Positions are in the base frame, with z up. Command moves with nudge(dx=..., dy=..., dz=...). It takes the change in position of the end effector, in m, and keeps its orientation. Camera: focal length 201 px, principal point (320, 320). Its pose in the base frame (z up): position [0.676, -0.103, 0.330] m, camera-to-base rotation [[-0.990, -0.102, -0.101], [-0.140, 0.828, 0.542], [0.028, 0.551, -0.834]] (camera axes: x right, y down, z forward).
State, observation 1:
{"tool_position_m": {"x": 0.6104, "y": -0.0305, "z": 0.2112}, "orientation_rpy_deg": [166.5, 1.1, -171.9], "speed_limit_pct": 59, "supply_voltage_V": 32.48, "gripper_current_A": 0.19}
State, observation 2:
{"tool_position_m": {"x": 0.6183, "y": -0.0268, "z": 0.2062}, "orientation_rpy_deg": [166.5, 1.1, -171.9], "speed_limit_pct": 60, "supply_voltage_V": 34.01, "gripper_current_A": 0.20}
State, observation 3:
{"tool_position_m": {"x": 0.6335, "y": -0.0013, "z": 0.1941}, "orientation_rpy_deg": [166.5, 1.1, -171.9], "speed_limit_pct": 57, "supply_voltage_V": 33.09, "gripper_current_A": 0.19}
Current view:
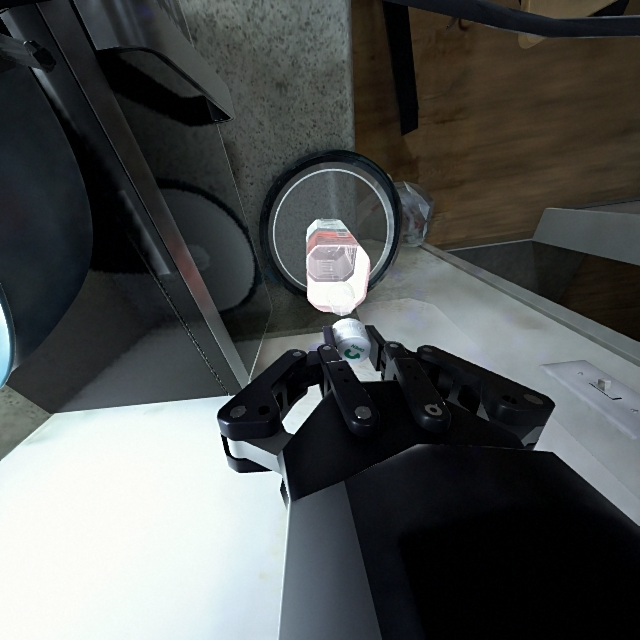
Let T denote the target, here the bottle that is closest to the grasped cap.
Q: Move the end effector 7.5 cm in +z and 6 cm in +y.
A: nudge(dx=0.0000, dy=0.0600, dz=0.0750)
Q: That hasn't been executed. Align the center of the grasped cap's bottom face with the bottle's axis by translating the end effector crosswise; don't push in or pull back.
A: nudge(dx=-0.0003, dy=-0.0058, dz=0.0000)
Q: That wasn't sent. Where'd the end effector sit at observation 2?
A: {"x": 0.6183, "y": -0.0268, "z": 0.2062}
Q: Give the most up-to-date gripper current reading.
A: 0.19 A
